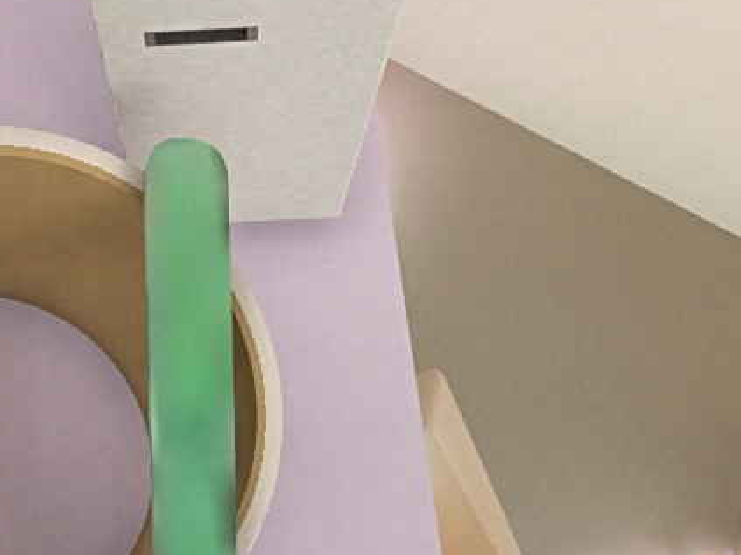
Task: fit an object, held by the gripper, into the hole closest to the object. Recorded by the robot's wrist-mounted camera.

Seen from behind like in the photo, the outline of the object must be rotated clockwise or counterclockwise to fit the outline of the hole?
counterclockwise

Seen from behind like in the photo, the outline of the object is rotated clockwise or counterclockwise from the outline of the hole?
clockwise

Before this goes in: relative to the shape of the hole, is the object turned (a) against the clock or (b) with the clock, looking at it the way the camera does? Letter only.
b

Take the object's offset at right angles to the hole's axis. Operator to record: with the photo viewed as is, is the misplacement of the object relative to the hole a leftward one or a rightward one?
Leftward
